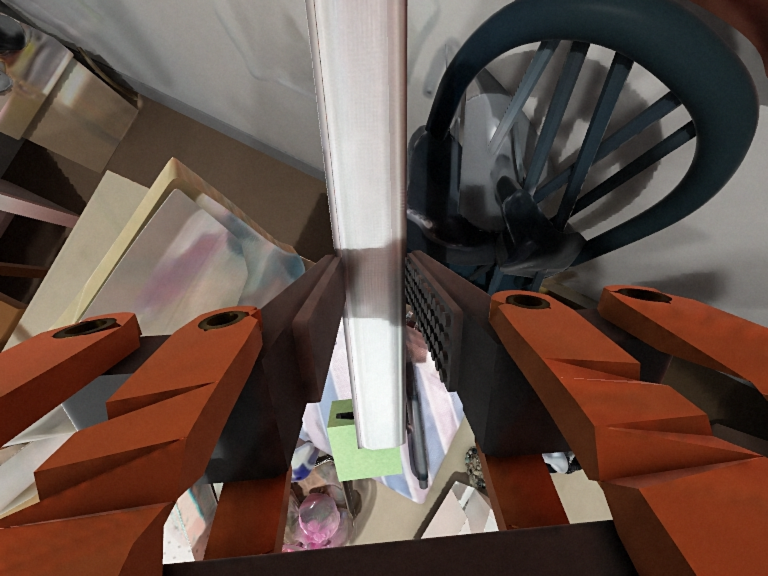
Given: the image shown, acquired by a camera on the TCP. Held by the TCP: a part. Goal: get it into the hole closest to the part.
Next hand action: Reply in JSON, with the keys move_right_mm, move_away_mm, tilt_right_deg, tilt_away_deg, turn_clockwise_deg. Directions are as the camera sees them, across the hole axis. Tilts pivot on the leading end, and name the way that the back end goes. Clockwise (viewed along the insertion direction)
{"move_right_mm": -10.4, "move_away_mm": 30.9, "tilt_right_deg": -3, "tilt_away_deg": 4, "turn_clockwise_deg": 0}
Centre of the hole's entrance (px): [362, 414]
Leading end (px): [381, 446]
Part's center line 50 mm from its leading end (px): [378, 388]
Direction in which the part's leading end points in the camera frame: [0.03, 0.92, 0.40]
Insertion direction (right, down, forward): [0.09, 0.94, 0.34]
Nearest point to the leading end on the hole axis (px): [361, 411]
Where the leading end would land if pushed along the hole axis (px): [382, 449]
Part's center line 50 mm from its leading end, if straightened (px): [373, 384]
